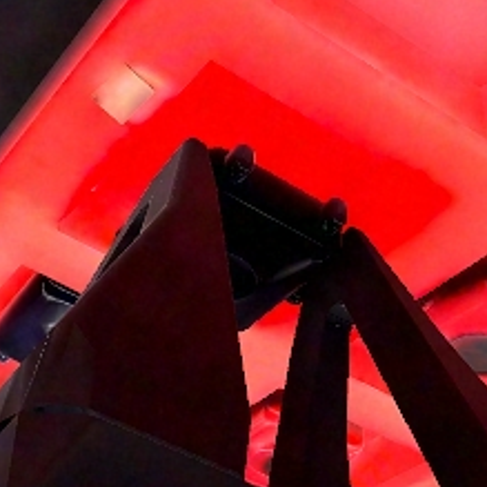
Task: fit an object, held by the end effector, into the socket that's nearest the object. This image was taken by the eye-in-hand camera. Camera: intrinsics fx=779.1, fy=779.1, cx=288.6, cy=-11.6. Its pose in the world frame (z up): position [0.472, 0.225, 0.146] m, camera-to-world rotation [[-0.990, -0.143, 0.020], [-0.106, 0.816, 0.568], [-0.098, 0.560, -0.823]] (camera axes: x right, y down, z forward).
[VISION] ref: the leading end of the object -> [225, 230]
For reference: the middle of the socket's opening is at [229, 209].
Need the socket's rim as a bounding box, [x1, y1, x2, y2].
[53, 55, 425, 324]
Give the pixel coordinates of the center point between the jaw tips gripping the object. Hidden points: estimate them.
[260, 205]
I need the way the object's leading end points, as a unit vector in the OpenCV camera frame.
[0.08, -0.54, 0.84]
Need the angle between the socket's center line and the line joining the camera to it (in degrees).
51 degrees
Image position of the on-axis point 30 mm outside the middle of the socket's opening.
[200, 351]
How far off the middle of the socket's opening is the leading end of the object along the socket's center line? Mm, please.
1 mm
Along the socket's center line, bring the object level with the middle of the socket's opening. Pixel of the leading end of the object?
[226, 225]
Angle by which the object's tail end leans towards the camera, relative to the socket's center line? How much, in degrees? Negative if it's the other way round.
1
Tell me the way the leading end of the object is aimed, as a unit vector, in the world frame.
[0.01, 0.02, -1.00]
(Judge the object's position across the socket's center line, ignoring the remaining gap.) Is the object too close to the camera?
No.
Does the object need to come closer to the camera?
Yes.
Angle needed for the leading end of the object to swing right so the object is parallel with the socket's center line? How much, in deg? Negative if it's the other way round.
1
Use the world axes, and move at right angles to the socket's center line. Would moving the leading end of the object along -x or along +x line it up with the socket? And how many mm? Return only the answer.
0 mm
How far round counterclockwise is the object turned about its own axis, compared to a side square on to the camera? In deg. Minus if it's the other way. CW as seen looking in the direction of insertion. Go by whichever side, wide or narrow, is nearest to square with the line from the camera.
-26
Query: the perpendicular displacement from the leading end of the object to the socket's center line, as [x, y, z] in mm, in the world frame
[-0.3, -5.2, 0.0]
